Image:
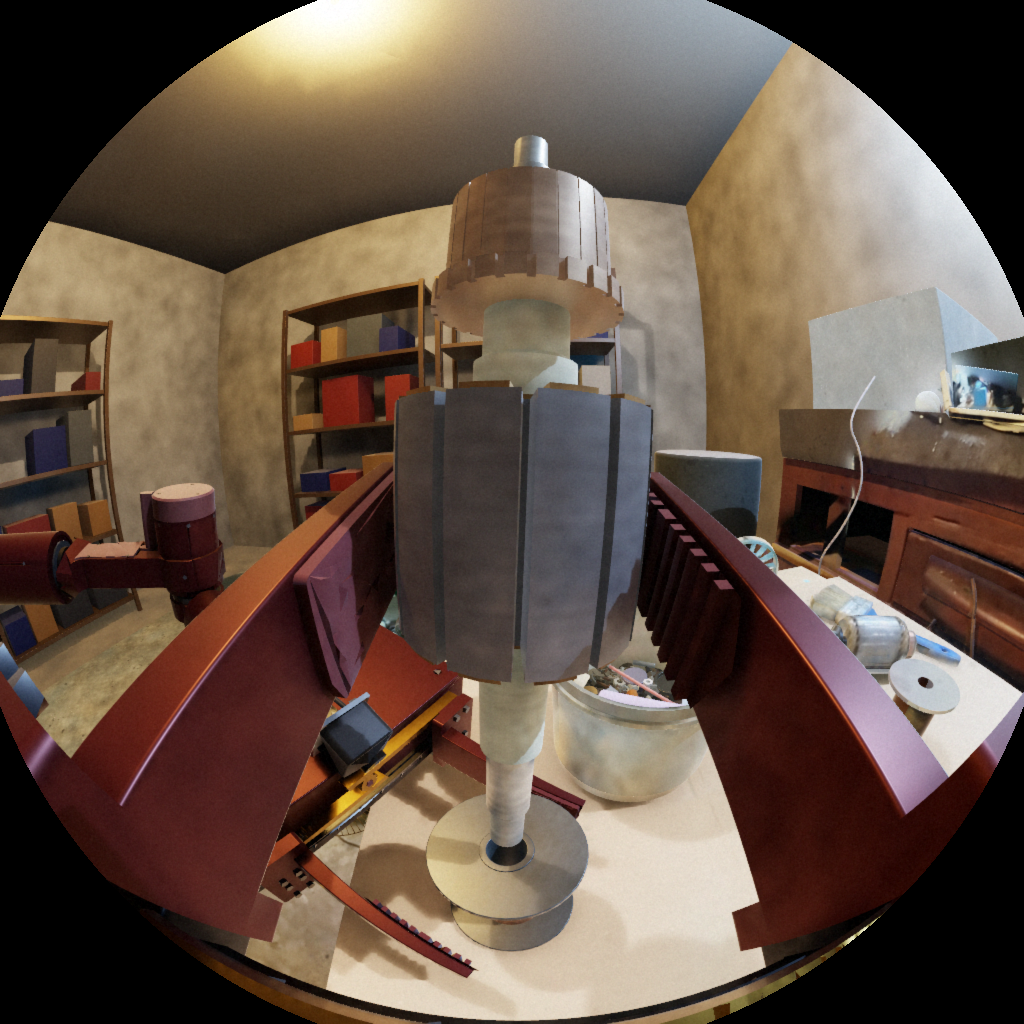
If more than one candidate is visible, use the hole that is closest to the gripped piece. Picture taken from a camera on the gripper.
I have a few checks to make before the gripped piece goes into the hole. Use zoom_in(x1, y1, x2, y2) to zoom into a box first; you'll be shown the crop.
zoom_in(450, 770, 580, 900)
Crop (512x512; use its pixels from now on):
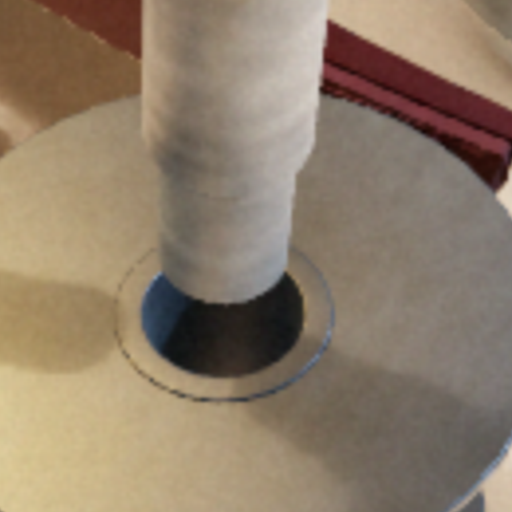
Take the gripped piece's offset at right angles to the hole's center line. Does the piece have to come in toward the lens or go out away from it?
out
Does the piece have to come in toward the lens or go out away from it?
out
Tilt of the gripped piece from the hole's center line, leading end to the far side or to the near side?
near side
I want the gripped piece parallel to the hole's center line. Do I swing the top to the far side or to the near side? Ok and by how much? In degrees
near side, 3.0°
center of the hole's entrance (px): (223, 312)
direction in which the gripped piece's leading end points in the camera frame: [-0.03, 0.99, 0.16]
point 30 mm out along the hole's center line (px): (207, 146)
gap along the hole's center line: 0.0146 m
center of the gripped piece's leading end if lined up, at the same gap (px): (216, 239)
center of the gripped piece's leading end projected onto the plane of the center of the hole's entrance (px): (229, 331)
